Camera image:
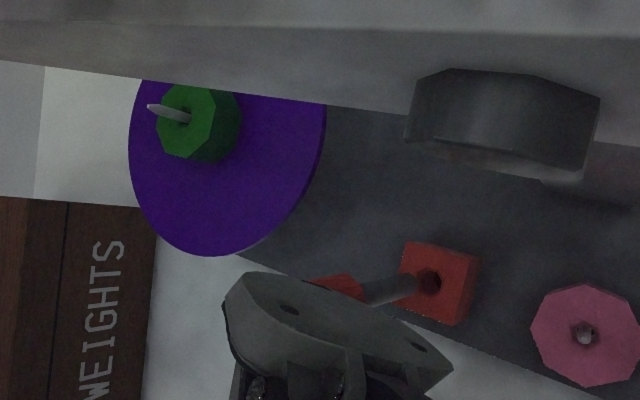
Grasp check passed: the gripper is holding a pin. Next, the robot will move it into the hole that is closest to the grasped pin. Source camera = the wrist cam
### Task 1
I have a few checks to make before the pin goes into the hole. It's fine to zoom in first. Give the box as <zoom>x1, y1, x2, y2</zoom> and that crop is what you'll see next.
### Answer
<zoom>370, 230, 480, 340</zoom>
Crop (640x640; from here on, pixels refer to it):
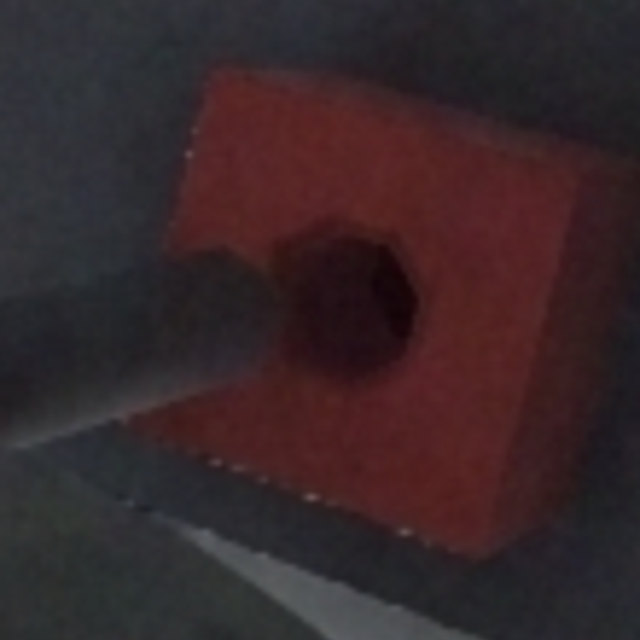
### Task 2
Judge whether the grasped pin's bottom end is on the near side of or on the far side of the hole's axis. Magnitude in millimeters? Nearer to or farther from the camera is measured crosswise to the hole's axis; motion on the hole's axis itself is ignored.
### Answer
Far side, 2.1 mm
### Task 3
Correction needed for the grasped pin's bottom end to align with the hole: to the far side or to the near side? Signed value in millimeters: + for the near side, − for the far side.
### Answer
2.1
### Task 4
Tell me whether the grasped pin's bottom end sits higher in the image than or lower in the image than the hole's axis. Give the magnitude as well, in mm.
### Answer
Higher, 1.6 mm
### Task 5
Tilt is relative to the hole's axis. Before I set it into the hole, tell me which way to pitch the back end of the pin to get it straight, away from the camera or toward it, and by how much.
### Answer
Toward the camera by 12°
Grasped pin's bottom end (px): (245, 306)
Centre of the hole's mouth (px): (340, 306)
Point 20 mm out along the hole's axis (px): (260, 325)
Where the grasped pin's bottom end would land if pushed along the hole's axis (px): (312, 292)
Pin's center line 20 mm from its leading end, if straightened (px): (151, 326)
